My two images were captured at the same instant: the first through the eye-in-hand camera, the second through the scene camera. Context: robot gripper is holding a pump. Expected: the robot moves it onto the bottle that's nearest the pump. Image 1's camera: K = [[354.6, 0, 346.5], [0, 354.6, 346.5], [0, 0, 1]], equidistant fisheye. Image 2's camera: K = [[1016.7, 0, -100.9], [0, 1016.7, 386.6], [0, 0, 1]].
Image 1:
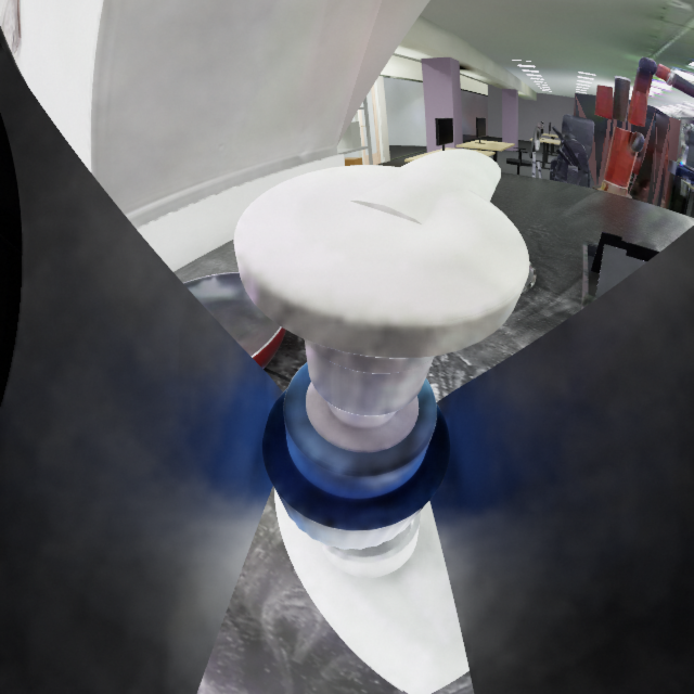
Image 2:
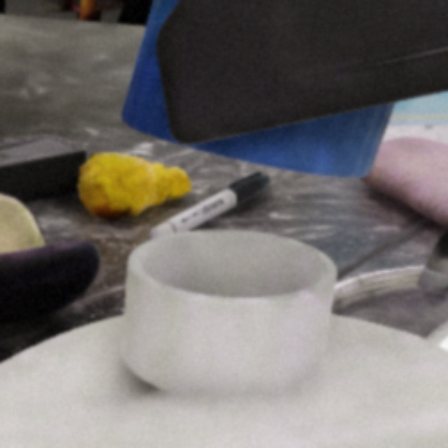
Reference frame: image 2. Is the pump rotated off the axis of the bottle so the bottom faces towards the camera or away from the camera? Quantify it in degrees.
towards, 9.1 degrees
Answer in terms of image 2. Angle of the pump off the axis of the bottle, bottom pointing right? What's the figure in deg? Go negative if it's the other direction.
-11.0
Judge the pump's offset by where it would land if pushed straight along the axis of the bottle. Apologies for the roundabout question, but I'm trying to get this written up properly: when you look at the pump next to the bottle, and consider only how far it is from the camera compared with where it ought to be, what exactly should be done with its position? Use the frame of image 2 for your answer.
Move it farther from the camera
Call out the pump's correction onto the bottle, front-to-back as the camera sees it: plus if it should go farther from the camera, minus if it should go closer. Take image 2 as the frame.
+1.8 mm
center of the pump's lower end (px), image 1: [352, 479]
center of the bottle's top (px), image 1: [365, 512]
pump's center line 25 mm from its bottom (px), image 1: [360, 422]
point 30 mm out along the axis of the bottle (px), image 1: [354, 438]
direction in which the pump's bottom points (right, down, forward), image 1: [-0.03, 0.65, 0.76]
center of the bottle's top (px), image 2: [229, 262]
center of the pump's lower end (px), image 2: [240, 147]
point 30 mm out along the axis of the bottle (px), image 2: [255, 22]
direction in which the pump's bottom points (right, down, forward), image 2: [-0.18, 0.91, 0.38]
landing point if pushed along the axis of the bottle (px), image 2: [227, 266]
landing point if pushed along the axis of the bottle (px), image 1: [358, 511]
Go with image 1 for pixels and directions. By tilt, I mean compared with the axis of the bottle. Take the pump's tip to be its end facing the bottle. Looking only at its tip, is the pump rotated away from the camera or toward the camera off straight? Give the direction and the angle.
Away from the camera, 12.9°
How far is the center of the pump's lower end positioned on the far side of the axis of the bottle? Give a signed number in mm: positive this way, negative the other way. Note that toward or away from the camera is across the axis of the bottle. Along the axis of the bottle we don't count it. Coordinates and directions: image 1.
0.6
